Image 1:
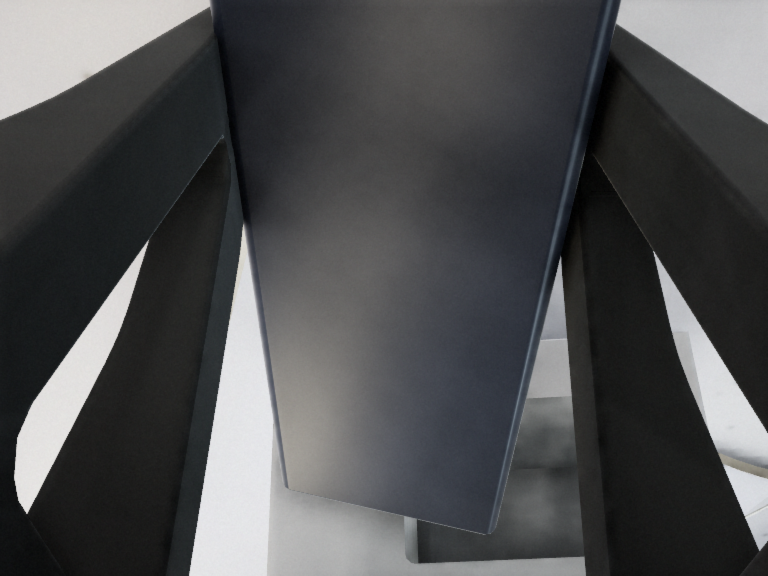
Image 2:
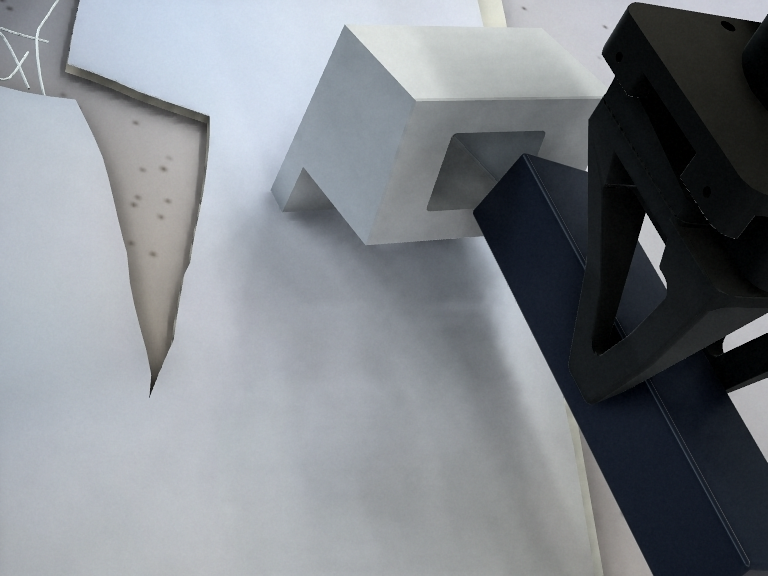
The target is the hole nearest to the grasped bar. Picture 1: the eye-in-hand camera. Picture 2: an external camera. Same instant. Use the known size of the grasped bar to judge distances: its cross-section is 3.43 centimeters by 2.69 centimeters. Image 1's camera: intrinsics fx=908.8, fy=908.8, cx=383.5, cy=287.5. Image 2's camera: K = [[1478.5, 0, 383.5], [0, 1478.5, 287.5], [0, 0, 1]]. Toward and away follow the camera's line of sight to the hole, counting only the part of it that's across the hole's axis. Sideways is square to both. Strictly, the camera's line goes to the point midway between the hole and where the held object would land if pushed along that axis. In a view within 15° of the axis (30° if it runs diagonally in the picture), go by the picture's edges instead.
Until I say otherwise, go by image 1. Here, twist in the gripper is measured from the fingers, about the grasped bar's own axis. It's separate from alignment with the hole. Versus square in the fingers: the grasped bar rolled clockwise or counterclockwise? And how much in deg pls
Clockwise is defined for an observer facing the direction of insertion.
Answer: 11° clockwise
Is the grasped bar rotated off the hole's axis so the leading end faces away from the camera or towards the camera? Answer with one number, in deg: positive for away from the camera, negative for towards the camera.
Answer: -11
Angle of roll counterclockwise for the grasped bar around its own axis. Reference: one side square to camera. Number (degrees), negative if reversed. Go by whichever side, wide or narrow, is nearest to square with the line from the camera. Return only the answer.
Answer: -10
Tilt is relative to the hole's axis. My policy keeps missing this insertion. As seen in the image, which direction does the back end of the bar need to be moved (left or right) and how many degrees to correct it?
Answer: Left, 6 degrees
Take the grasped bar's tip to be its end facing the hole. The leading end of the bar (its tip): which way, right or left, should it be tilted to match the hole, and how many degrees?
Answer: Right, 6°
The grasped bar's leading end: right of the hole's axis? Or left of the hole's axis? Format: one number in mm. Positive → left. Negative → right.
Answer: +16.6
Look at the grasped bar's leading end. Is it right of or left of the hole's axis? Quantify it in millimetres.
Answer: 16.6 mm left
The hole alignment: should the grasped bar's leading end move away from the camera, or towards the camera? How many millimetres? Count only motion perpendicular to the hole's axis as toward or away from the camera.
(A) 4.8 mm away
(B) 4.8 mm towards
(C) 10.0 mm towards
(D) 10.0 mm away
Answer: B
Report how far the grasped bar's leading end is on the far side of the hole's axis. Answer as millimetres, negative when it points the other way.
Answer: +4.8
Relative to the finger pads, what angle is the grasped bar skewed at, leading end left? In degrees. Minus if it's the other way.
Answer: 0
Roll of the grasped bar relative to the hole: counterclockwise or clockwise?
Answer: clockwise
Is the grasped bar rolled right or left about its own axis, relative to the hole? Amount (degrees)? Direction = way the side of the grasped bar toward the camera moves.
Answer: 14° left
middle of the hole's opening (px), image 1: [506, 476]
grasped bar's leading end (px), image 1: [404, 442]
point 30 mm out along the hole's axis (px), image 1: [511, 409]
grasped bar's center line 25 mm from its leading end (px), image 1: [409, 354]
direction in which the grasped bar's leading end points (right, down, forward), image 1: [-0.01, 0.65, 0.76]
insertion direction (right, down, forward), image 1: [0.09, 0.49, 0.87]
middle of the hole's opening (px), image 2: [486, 170]
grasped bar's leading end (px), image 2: [535, 192]
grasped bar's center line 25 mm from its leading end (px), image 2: [568, 252]
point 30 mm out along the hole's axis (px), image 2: [540, 228]
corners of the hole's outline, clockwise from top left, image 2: [452, 133], [546, 130], [517, 205], [425, 211]
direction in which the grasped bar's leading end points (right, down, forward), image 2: [-0.32, -0.74, 0.59]
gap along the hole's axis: 6.2 mm
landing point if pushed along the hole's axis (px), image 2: [525, 181]
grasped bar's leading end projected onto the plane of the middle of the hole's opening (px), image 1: [406, 455]
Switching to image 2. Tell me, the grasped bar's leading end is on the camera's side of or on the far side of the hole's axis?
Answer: far side
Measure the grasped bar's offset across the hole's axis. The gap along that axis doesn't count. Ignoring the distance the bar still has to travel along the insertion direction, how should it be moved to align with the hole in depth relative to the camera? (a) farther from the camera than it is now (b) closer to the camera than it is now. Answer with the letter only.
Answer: b
